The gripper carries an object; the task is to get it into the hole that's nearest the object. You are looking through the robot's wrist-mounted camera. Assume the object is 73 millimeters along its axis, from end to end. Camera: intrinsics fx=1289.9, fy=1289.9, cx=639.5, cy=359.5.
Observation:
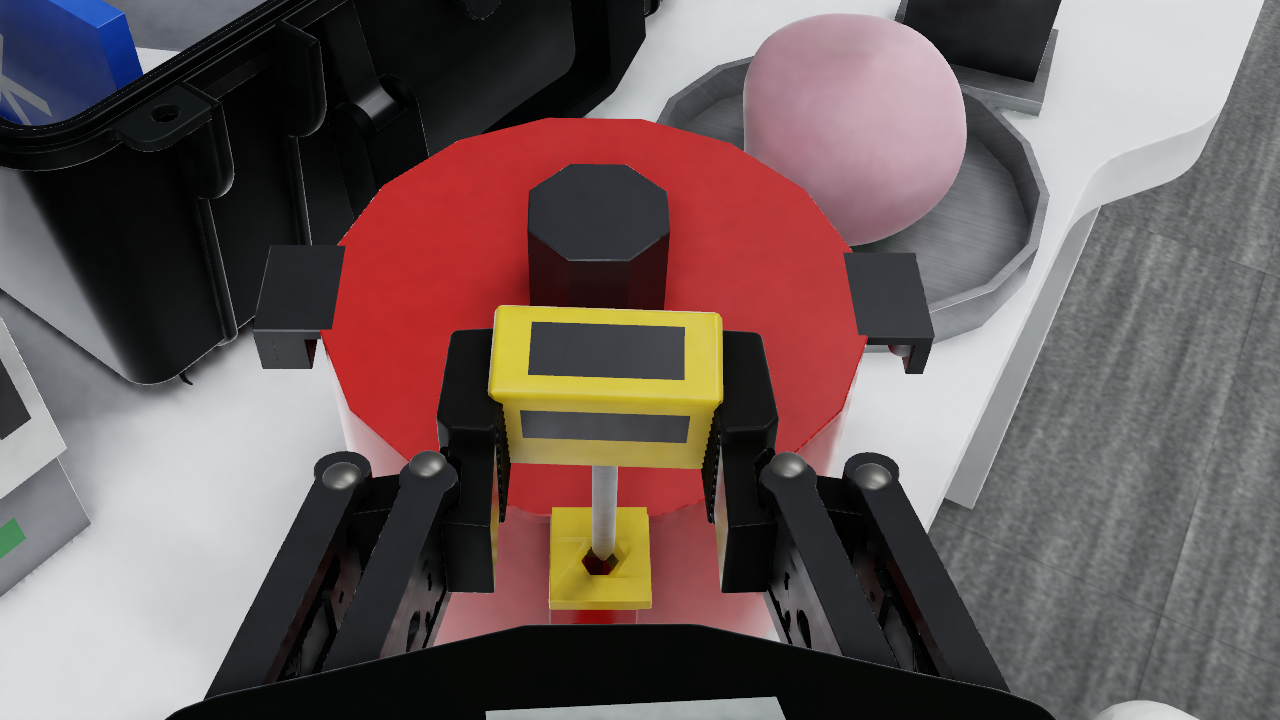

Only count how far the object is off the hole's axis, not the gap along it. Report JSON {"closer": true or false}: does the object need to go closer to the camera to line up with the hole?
{"closer": false}

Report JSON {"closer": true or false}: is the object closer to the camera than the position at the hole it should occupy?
{"closer": true}

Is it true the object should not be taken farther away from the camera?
No

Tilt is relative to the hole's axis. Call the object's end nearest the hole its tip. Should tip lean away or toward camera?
toward
